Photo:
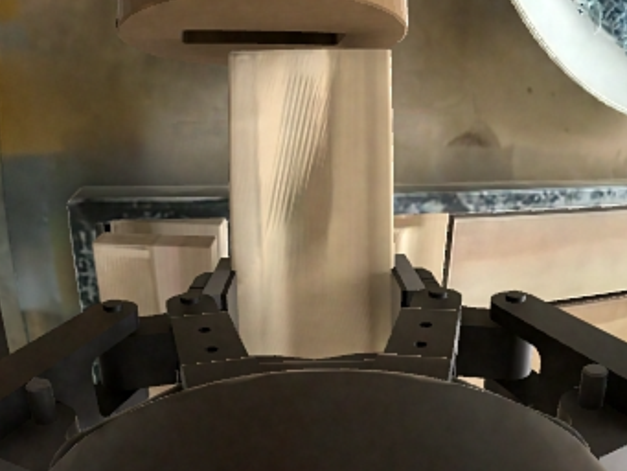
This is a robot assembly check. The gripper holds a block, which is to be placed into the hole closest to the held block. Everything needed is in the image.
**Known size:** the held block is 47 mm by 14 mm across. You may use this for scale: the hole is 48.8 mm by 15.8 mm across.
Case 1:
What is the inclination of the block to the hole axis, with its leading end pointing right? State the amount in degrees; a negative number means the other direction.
0
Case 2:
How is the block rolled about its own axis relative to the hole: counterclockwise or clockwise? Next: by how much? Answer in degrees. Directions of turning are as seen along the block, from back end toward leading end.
counterclockwise, 10 deg
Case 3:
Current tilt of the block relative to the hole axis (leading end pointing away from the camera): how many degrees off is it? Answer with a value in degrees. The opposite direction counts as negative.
-2
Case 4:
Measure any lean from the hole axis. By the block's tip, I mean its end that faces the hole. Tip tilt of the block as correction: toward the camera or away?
As correction, the tip should be tilted 2° away from the camera.
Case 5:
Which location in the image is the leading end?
(309, 53)
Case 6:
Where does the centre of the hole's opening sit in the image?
(261, 37)
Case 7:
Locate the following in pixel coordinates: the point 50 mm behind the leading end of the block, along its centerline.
(311, 222)
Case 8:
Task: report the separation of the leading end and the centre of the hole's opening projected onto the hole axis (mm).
5.1 mm
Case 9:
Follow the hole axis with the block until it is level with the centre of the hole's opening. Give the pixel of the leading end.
(309, 36)
